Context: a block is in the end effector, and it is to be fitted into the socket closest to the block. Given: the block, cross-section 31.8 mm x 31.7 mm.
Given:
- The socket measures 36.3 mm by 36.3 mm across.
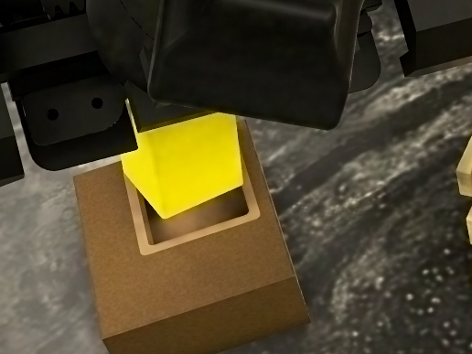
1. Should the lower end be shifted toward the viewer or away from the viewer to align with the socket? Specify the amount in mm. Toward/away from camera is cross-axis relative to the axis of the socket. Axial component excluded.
toward, 1.9 mm

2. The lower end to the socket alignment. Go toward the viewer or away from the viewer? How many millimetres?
toward, 1.9 mm

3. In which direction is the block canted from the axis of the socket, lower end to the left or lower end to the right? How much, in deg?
left, 10.2°

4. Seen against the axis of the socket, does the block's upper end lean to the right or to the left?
right

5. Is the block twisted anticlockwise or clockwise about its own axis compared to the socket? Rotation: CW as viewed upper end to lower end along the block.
anticlockwise

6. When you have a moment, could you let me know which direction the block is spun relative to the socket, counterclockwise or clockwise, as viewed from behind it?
Counterclockwise

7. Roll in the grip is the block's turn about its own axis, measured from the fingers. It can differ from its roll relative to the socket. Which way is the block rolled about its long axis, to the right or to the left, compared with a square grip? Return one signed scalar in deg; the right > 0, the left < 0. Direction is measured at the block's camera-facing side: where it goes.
11.5

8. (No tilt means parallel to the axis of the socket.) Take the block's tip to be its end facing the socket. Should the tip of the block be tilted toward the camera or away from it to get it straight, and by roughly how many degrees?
Away from the camera, 4.3°

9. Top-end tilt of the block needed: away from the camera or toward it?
The top end needs tilting 4.3° toward the camera.

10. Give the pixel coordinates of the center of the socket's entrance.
(189, 193)

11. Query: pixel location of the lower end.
(182, 177)

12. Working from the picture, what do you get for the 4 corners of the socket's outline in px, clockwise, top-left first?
(132, 173), (228, 142), (249, 213), (149, 246)

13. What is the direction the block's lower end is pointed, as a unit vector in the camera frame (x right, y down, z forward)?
[0.07, 0.74, 0.67]

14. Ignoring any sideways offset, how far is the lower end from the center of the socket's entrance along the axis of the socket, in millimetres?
6.4 mm

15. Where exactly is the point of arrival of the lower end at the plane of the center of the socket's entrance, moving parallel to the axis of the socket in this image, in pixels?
(187, 189)

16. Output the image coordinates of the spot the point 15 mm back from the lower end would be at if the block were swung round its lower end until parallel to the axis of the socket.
(170, 148)

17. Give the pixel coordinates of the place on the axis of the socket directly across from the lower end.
(184, 181)
